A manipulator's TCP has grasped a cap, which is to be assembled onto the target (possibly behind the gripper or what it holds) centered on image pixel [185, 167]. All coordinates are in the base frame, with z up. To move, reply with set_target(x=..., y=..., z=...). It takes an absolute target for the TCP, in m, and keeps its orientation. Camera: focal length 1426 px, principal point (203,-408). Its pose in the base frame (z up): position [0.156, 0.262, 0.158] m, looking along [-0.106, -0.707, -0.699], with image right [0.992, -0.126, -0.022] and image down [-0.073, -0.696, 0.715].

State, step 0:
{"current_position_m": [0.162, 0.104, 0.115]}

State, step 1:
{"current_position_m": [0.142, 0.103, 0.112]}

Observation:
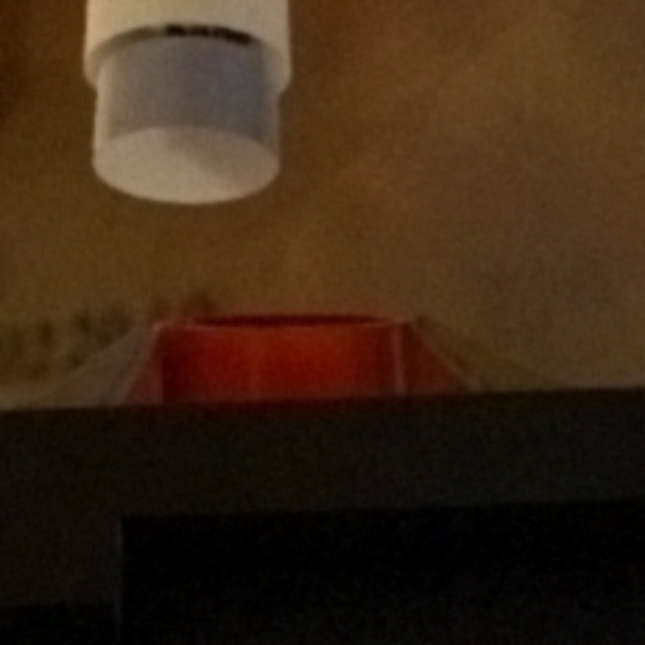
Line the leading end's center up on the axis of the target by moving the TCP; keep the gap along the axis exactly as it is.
set_target(x=0.130, y=0.098, z=0.112)

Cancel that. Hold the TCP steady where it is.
set_target(x=0.142, y=0.103, z=0.112)

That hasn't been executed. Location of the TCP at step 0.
[0.162, 0.104, 0.115]

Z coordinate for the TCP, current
0.112
